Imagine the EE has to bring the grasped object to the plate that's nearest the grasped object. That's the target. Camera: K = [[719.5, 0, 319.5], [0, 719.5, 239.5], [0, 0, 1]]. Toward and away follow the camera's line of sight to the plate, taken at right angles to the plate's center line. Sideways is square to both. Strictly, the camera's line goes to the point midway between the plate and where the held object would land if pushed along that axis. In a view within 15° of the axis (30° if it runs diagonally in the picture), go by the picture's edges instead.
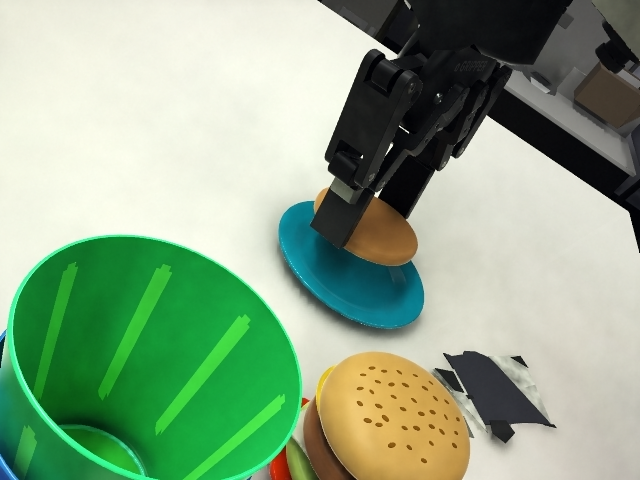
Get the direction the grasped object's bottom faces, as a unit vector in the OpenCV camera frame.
[-0.44, 0.76, 0.48]
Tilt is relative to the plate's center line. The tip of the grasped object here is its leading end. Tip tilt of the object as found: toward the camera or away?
As found, the tip is tilted 3.8° toward the camera.
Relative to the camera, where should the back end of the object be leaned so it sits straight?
Toward the camera
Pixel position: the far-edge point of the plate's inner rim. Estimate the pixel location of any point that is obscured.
(376, 229)
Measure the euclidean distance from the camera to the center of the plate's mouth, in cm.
43.0 cm
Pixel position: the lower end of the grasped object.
(362, 231)
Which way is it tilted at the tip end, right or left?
right
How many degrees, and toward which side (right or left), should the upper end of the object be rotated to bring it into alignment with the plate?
5.3° to the right
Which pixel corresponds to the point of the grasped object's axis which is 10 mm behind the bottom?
(370, 217)
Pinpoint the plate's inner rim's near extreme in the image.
(327, 295)
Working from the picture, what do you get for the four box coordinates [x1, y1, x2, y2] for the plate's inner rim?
[287, 206, 417, 319]
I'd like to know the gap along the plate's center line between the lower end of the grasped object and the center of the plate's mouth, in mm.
18.6 mm
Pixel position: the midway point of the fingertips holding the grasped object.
(359, 228)
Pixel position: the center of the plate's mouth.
(354, 259)
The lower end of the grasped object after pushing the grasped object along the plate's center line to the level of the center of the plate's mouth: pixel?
(346, 252)
